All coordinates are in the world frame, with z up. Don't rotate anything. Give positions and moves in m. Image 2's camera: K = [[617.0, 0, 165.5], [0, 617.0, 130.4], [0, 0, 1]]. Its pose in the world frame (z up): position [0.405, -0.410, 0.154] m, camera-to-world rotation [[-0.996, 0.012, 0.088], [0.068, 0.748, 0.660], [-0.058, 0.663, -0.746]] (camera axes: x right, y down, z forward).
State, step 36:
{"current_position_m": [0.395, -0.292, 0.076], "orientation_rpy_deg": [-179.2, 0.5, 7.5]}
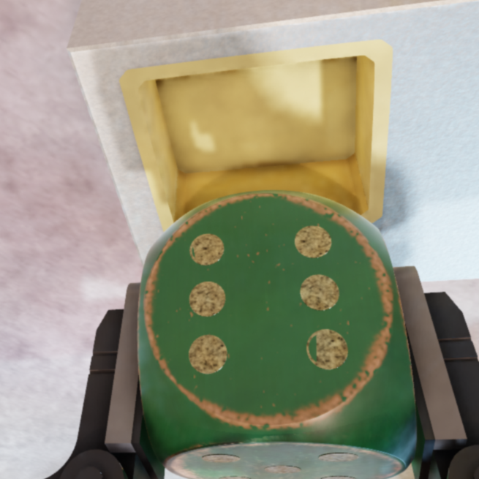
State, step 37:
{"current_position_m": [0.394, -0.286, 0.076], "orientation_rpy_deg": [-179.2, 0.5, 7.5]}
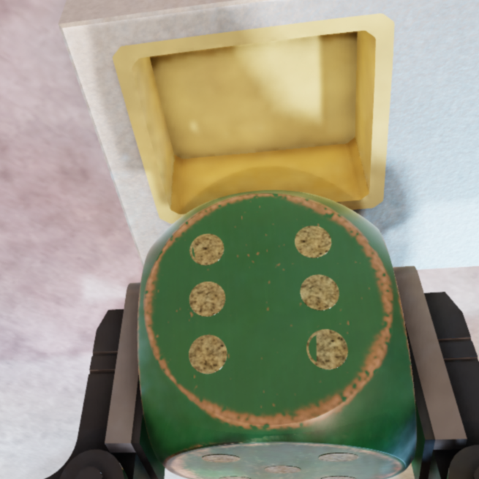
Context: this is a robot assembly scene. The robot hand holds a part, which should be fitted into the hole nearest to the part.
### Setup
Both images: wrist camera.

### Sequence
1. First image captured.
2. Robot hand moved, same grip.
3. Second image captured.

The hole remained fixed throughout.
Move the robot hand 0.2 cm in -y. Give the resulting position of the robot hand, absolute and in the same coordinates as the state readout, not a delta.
[0.394, -0.288, 0.076]
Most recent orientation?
[-179.2, 0.5, 7.5]
